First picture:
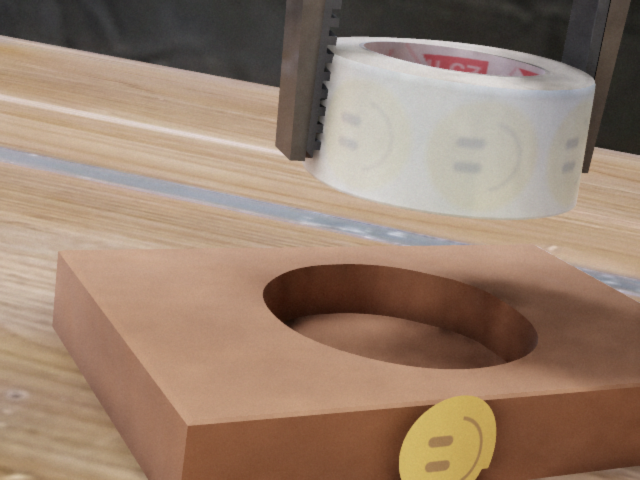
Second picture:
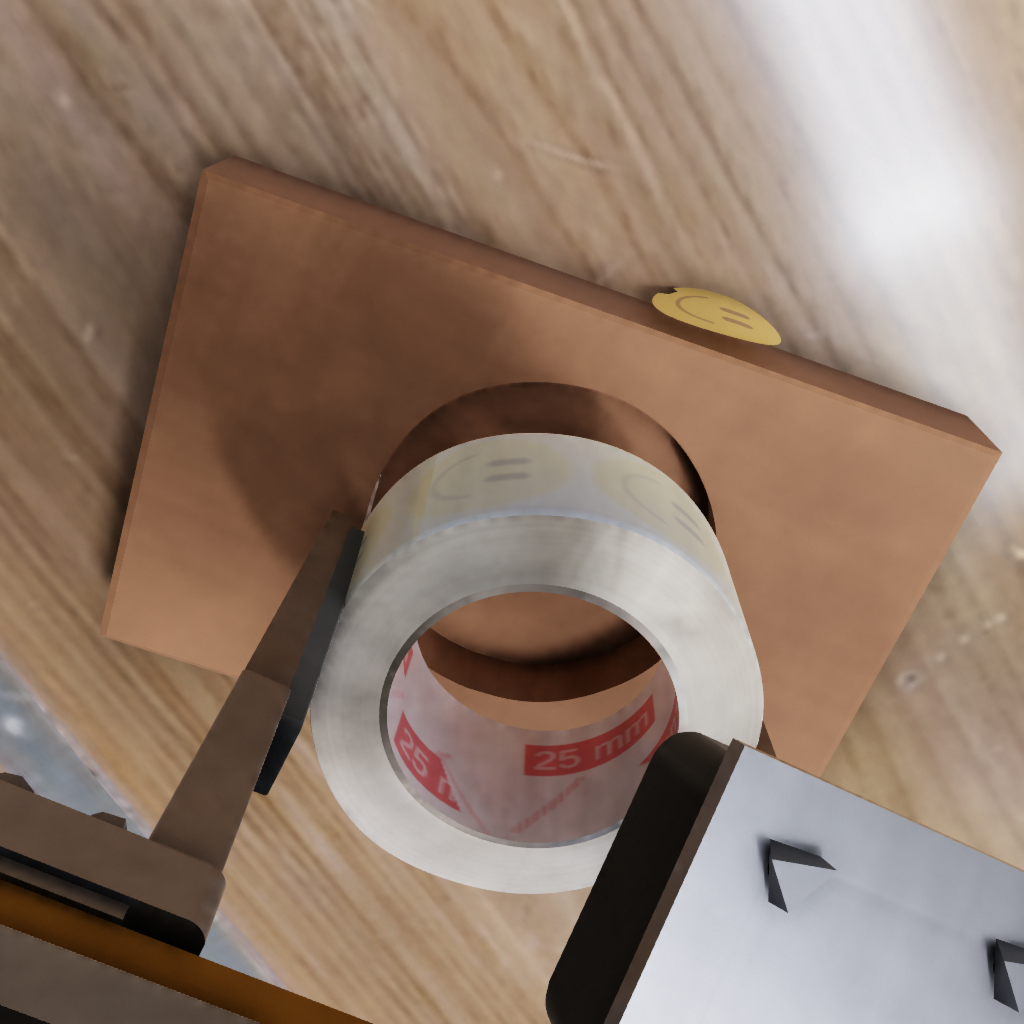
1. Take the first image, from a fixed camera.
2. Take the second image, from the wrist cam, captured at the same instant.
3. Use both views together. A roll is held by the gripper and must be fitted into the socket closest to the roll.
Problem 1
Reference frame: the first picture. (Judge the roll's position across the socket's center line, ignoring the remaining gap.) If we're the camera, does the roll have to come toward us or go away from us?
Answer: away from us
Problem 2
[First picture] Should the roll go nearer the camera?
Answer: No
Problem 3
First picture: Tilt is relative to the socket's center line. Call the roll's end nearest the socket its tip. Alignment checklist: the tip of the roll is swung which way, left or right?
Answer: right
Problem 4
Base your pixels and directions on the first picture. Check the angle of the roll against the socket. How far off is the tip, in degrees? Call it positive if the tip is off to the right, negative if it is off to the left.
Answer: +2°
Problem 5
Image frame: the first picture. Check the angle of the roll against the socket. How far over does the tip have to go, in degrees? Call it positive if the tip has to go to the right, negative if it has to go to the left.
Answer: -2°
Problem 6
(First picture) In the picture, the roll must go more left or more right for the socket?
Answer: More left
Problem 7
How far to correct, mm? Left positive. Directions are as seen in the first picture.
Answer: 3.7 mm
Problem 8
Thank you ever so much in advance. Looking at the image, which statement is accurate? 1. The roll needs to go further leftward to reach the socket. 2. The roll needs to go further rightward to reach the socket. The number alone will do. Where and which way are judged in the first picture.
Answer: 1
